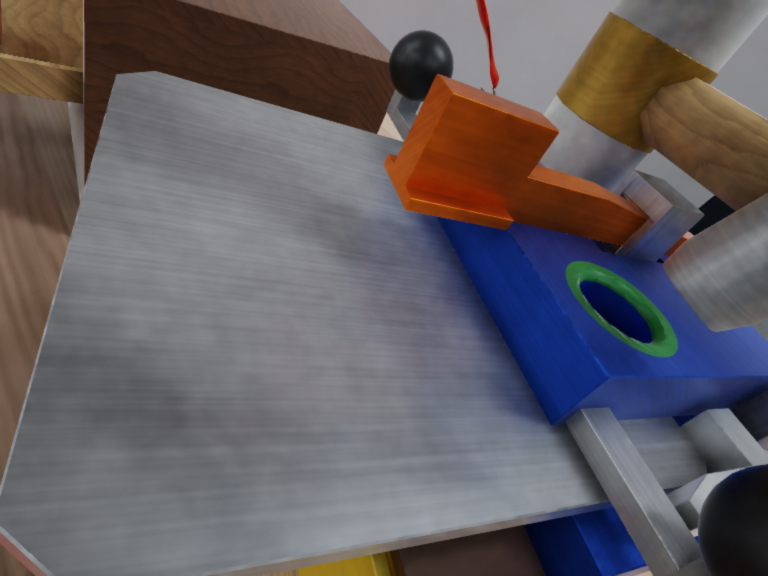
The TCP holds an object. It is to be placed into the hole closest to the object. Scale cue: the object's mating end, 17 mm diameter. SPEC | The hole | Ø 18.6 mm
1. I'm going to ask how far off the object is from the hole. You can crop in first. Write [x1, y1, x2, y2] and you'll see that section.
[470, 190, 760, 480]
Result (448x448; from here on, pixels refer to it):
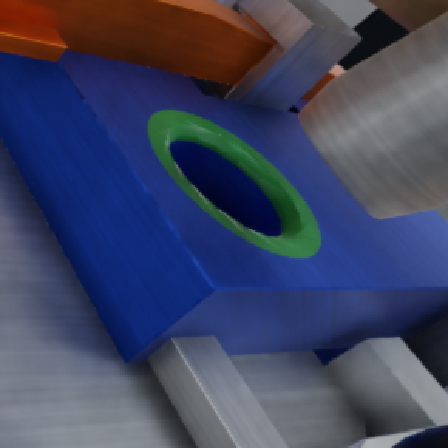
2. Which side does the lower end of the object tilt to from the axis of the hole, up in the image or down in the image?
up
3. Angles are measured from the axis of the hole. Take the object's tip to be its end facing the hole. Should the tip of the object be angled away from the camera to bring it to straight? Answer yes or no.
yes
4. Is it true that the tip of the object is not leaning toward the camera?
No
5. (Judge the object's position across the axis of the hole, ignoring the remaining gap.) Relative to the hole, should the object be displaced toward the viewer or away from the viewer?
Away from the viewer
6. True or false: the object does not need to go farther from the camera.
False
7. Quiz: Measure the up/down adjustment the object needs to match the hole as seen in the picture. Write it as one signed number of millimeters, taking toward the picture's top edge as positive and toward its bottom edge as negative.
+7 mm
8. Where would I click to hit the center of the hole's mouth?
[232, 178]
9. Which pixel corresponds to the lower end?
[336, 165]
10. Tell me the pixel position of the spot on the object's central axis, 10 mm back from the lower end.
[431, 116]
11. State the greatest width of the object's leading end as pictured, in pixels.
141 px
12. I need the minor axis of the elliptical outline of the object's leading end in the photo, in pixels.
15 px
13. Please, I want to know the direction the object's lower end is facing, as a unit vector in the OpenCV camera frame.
[-0.65, 0.53, 0.54]
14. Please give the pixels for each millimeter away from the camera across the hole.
3.0
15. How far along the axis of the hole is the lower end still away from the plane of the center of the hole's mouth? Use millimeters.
13 mm
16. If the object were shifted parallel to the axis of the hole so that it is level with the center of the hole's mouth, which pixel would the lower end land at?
[255, 233]
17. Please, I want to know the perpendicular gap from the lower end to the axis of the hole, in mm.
11 mm
